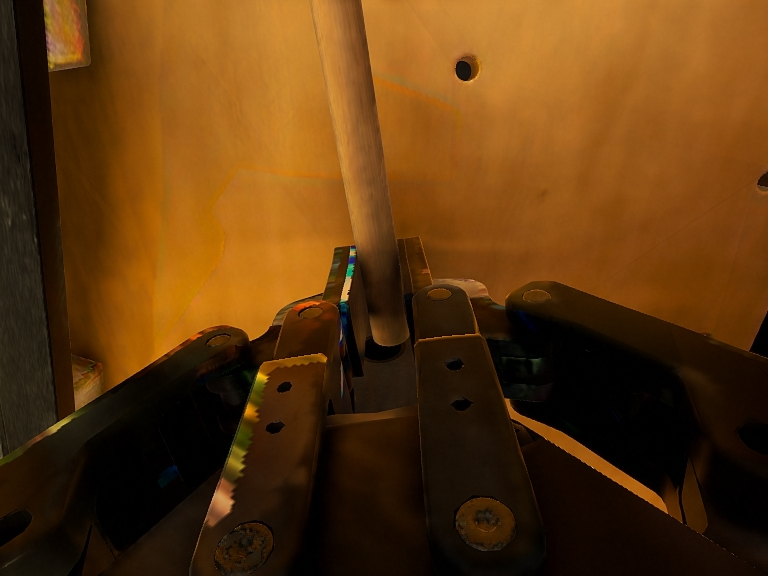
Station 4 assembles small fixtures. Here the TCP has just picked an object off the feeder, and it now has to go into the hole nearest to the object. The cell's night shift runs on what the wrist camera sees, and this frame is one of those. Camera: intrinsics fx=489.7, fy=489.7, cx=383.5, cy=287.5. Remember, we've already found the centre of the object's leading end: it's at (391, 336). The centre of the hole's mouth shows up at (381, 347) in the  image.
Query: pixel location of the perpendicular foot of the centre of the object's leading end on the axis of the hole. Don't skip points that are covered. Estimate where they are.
(380, 337)
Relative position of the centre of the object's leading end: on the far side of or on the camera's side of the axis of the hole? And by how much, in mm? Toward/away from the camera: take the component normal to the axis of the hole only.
0.0 mm
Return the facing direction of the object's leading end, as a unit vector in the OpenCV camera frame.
[0.15, 0.88, 0.46]
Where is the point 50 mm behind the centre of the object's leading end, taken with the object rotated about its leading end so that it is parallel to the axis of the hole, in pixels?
(376, 179)
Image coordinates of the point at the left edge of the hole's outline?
(360, 349)
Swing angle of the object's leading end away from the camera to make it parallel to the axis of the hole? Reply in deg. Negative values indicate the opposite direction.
2
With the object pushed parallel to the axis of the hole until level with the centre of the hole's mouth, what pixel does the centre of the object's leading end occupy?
(392, 346)
